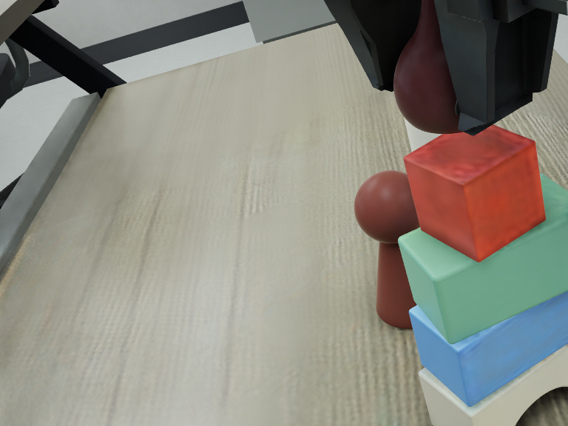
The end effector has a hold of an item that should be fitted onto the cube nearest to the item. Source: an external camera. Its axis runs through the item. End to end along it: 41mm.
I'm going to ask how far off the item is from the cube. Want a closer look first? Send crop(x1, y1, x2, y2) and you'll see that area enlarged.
crop(338, 20, 568, 250)
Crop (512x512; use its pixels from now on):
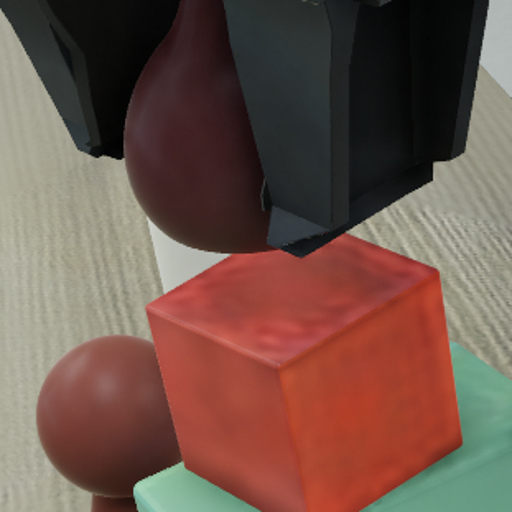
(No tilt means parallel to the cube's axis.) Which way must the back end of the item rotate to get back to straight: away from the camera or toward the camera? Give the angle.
Away from the camera, 4°
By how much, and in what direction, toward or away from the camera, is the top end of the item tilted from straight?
4° toward the camera
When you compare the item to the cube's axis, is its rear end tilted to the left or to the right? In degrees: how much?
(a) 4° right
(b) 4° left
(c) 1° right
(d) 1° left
a
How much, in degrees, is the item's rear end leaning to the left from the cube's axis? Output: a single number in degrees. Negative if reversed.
-4
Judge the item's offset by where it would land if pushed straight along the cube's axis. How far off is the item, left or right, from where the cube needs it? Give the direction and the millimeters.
2 mm left
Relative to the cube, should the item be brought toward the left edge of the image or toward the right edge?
It should be brought toward the right edge.
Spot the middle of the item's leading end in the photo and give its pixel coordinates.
(257, 198)
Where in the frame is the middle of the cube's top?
(287, 284)
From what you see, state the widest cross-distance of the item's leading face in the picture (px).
226 px
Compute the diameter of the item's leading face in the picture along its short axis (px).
110 px
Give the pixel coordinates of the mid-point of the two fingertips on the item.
(248, 169)
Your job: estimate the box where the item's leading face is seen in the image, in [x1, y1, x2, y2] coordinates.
[147, 144, 371, 258]
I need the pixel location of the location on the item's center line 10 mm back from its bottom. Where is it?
(249, 132)
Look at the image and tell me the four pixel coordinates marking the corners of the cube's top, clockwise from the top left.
(138, 301), (299, 212), (446, 265), (273, 367)
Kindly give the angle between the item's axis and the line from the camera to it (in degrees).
60°
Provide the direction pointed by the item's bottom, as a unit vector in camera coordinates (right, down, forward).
[0.23, 0.78, 0.58]
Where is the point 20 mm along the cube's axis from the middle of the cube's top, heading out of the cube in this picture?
(263, 154)
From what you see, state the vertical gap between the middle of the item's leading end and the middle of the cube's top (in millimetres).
15 mm
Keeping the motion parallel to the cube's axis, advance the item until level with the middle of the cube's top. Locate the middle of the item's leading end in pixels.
(274, 291)
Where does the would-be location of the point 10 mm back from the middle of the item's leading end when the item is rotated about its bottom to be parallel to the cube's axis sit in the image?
(244, 130)
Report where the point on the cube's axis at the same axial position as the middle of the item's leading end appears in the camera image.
(270, 191)
